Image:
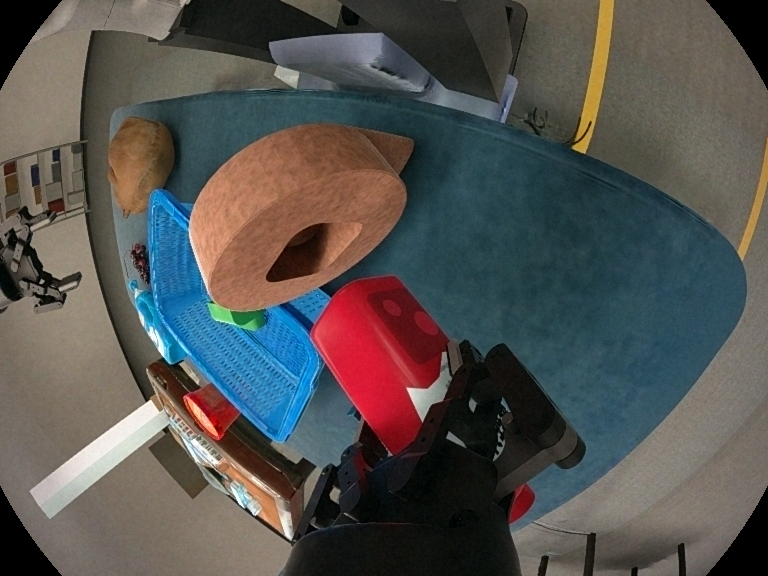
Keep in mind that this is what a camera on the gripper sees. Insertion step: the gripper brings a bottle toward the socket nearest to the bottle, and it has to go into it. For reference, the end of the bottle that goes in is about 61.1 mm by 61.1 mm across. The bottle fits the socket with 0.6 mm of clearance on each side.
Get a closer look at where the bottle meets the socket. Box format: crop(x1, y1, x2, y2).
crop(210, 170, 600, 560)
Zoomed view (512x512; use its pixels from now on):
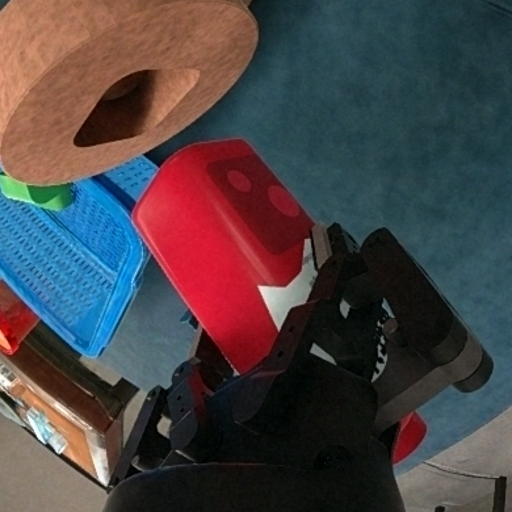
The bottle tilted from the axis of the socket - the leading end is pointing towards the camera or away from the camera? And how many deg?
10.9° away
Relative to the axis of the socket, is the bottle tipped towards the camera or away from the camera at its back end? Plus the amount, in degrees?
10.9° towards
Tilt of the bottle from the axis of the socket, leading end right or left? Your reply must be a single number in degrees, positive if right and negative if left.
-4.3
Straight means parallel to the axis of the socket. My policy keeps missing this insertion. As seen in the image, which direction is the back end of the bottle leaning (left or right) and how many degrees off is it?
Right, 4.3 degrees
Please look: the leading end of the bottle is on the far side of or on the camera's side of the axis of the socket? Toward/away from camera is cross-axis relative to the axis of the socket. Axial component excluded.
far side
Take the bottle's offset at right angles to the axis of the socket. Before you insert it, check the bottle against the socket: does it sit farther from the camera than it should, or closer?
Farther
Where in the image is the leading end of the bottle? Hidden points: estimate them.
(187, 177)
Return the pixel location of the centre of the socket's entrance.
(137, 108)
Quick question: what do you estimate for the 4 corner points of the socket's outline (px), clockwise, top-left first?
(120, 70), (210, 68), (148, 134), (64, 152)
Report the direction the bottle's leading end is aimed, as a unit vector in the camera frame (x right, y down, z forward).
[-0.59, -0.73, 0.35]
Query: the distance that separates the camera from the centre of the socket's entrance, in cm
20.3 cm
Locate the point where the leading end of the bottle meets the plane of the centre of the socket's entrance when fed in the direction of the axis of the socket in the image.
(148, 113)
